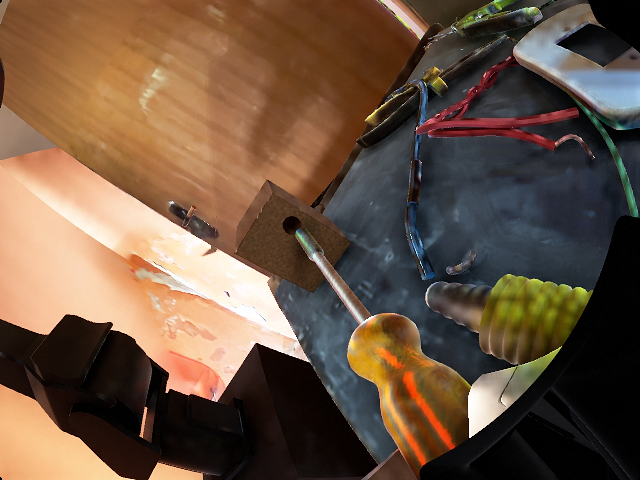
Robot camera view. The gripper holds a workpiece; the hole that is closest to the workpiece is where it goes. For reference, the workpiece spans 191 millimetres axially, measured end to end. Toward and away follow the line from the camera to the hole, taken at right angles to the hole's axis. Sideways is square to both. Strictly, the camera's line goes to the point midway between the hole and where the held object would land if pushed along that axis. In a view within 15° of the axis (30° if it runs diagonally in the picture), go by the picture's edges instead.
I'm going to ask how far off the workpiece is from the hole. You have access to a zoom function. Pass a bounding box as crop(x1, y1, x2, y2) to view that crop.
crop(240, 180, 340, 280)
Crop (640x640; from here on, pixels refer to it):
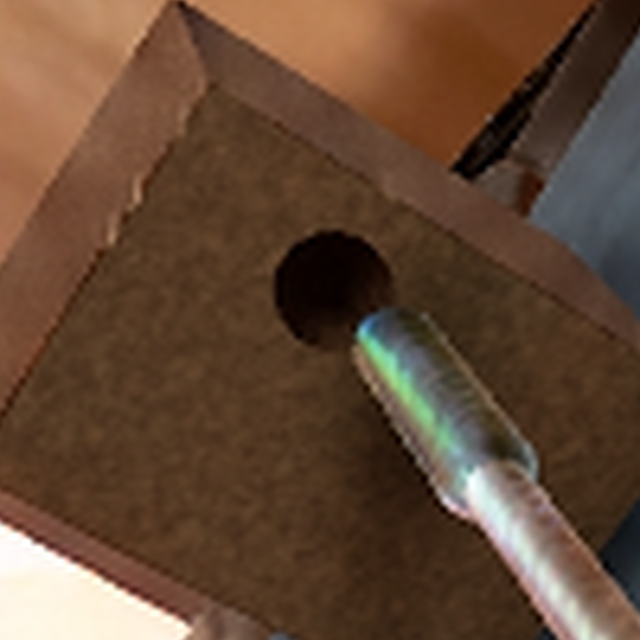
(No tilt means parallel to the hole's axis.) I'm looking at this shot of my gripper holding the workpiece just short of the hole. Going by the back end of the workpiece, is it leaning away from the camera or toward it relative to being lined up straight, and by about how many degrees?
Away from the camera, 3°
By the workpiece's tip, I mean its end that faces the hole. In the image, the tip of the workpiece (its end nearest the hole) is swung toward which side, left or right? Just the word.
left
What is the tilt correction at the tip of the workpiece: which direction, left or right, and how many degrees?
Right, 3°
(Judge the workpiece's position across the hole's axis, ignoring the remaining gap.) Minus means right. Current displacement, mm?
-3.0 mm
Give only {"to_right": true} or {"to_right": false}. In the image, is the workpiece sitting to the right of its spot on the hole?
{"to_right": true}
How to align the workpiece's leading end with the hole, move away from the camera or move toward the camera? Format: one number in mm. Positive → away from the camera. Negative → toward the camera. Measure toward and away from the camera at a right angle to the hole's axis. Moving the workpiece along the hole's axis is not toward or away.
-7.9
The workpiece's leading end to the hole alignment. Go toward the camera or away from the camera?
toward
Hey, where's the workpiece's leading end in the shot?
(396, 345)
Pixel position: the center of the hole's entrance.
(334, 292)
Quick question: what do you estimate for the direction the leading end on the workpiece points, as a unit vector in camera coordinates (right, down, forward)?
[-0.31, -0.38, 0.87]
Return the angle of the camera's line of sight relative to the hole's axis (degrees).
21
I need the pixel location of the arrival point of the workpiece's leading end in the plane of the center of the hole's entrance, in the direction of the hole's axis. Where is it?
(395, 343)
